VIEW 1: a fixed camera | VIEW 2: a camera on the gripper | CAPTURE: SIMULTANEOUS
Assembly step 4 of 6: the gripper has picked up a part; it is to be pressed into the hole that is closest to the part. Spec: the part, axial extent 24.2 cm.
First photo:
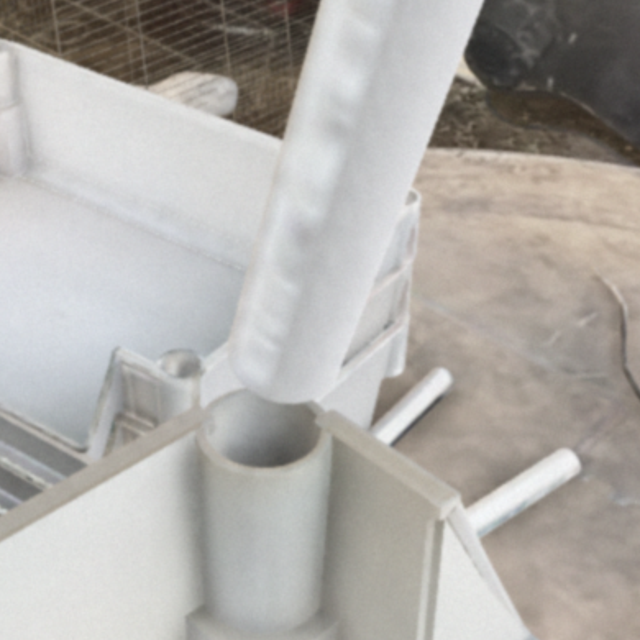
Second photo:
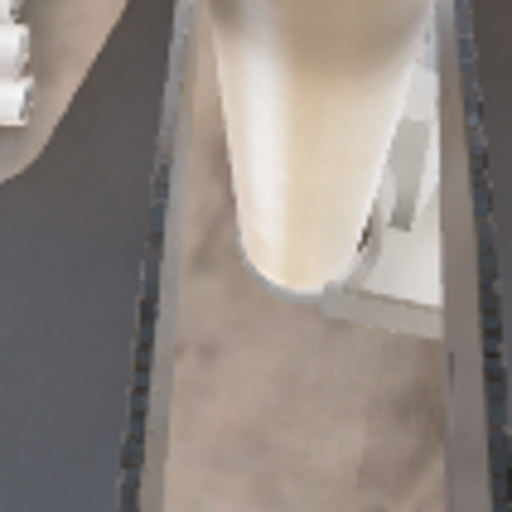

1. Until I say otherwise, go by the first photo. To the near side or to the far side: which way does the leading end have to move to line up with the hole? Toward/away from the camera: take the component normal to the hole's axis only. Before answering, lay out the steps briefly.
Leading end at (282,358), hole at (263,428)
Gap along the axis ≈ 13.2 mm
Pushed straight in, it lands at (281,438)
Its miss has a component of 9.2 px to the near side
Scale that way ≈ 4.96 px/mm
Offset = 9.2 / 4.96 = 1.9 mm
So: far side
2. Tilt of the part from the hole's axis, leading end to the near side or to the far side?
far side
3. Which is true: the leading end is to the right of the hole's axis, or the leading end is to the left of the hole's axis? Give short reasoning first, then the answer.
Leading end at (282,358), hole at (263,428)
Gap along the axis ≈ 13.2 mm
Pushed straight in, it lands at (281,438)
Its miss has a component of 17.7 px right
Scale that way ≈ 7.61 px/mm
Offset = 17.7 / 7.61 = 2.3 mm
So: right
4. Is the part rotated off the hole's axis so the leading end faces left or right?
left
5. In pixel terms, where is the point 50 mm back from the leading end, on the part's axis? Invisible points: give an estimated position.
(385,44)
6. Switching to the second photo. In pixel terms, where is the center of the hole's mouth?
(310,231)
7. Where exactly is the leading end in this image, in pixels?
(301,226)
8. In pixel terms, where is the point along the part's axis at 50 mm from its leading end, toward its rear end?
(307,155)
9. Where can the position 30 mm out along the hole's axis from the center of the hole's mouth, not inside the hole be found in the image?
(285,281)
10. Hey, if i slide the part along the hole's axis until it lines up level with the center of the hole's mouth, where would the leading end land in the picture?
(311,207)
